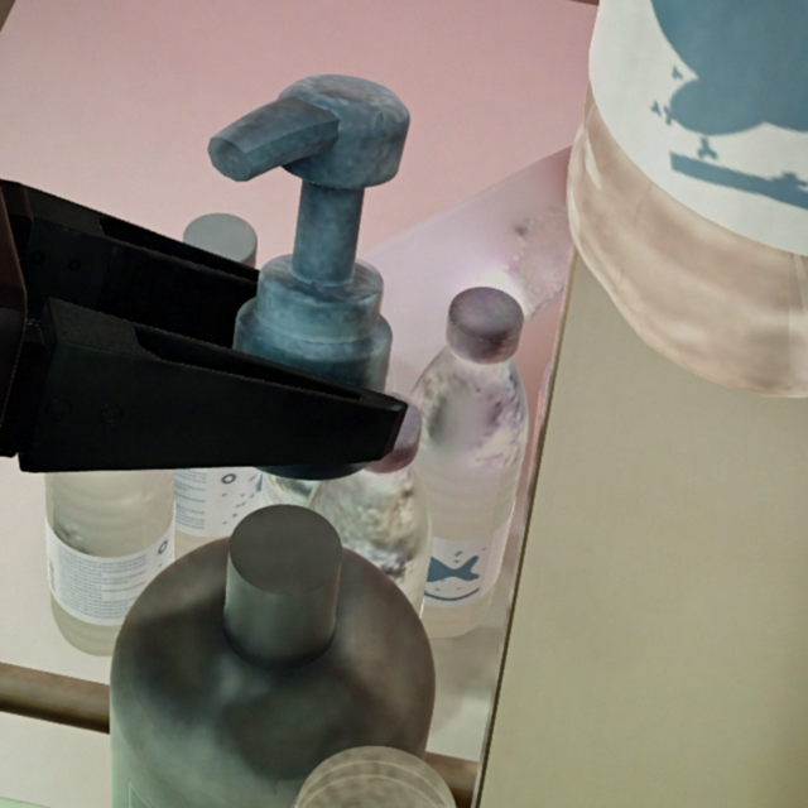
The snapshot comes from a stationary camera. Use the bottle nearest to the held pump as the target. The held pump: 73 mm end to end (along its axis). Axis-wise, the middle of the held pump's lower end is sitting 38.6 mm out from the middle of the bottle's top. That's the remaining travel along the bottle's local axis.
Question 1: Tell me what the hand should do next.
Swing the held pump's tail end 22° nearer to the camera, pivoting on its leading end. Move the held pump 0.7 mm to the left and 3.5 mm further from the camera. Then push it straight on.
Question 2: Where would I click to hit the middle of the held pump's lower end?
(299, 444)
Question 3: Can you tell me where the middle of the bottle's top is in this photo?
(285, 548)
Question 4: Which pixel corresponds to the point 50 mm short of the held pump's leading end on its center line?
(331, 204)
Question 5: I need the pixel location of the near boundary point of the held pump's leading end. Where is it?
(296, 482)
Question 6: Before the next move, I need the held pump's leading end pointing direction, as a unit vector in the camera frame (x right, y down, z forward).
[-0.14, 0.88, 0.45]
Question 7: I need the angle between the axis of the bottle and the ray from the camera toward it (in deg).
37°
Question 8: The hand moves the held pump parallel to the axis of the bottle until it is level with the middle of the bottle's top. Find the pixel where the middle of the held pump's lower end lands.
(288, 562)
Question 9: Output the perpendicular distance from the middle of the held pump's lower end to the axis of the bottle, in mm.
3.5 mm
